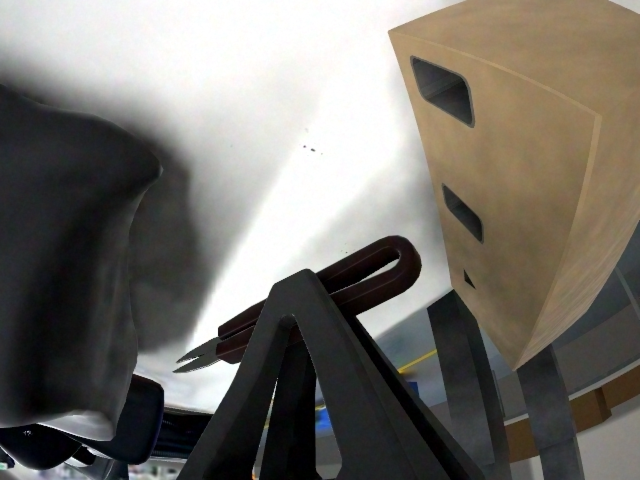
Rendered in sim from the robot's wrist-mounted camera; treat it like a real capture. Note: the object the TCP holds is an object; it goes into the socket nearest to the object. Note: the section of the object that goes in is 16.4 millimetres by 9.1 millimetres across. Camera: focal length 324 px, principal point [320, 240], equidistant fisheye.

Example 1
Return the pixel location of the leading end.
[417, 251]

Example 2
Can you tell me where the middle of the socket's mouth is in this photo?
[462, 213]

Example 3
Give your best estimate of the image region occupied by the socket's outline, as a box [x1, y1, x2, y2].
[442, 182, 482, 244]

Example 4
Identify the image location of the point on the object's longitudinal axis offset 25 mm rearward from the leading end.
[340, 290]

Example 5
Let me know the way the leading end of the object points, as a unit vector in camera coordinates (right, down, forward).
[0.82, -0.47, -0.32]

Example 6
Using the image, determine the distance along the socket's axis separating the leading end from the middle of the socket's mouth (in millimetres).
18.6

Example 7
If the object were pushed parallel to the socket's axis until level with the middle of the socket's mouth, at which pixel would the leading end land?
[470, 216]

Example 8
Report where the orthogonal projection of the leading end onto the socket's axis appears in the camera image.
[411, 245]

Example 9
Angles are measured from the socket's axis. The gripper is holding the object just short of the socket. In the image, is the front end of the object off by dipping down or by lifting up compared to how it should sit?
down

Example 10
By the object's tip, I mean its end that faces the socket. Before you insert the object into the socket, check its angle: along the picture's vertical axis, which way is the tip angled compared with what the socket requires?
Down

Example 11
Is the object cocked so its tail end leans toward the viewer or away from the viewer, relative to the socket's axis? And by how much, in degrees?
14° away

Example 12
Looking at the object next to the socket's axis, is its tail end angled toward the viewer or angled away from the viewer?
Away

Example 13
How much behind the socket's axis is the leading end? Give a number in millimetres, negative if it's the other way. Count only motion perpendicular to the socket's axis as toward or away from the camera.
-4.1

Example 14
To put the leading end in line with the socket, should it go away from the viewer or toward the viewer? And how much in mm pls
4.1 mm away

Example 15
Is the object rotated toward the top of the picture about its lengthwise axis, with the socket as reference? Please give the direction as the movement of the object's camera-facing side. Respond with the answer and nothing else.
Yes

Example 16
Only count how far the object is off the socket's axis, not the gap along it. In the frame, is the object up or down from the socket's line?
It's down from the line in the frame.

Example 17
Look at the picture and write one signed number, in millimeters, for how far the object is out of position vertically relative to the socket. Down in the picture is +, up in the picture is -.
+2.2 mm

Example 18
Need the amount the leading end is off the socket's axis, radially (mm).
4.6
